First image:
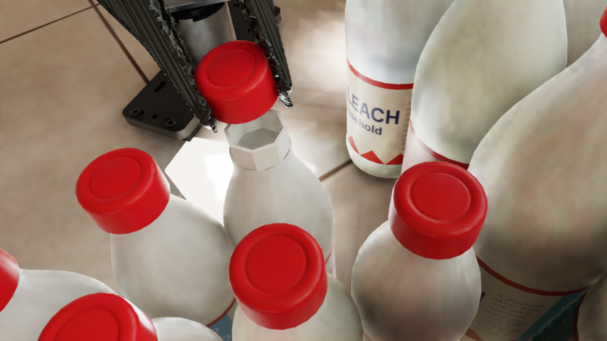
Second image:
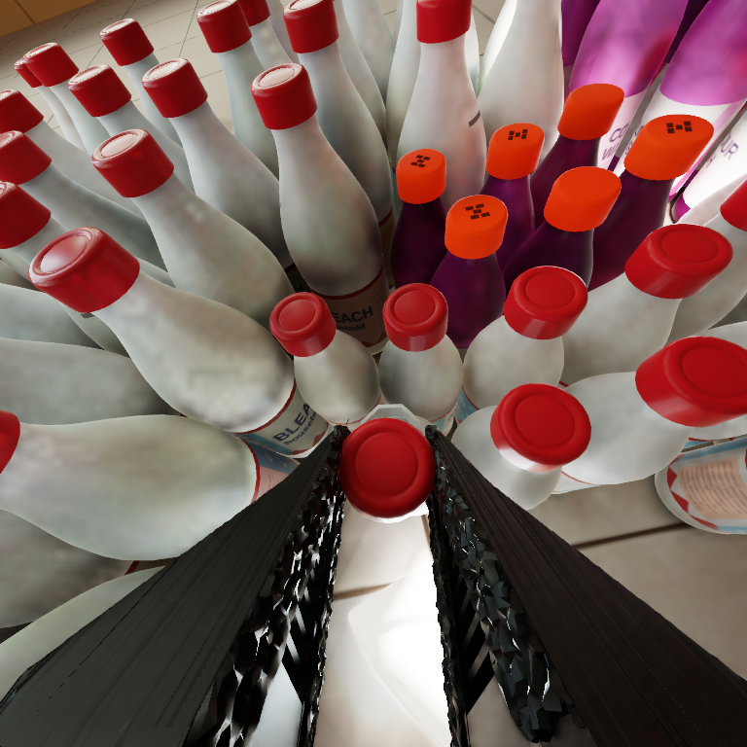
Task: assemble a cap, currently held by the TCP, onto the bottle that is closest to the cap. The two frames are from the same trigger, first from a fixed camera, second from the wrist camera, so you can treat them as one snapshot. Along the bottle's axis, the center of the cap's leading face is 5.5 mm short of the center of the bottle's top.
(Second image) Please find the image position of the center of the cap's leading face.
(386, 472)
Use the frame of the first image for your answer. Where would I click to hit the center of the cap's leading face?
(242, 93)
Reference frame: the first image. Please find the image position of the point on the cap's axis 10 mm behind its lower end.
(234, 75)
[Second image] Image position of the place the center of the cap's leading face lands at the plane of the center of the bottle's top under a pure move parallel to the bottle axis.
(388, 474)
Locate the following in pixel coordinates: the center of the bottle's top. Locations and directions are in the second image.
(389, 433)
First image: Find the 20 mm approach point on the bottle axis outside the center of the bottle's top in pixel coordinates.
(244, 87)
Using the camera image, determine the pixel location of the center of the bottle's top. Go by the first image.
(255, 128)
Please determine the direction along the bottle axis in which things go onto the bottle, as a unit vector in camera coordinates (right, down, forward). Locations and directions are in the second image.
[0.18, 0.44, 0.88]
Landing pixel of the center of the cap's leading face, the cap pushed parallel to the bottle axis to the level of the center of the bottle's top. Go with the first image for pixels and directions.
(245, 103)
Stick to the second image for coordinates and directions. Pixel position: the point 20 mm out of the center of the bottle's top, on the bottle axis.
(381, 416)
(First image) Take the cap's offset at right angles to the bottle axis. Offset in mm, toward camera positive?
-14 mm
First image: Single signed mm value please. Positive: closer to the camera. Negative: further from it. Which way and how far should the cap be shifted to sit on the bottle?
14
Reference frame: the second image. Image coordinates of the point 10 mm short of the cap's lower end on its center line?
(386, 465)
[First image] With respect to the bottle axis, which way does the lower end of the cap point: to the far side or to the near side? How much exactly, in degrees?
5° to the far side
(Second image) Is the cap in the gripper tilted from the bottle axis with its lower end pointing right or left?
Left
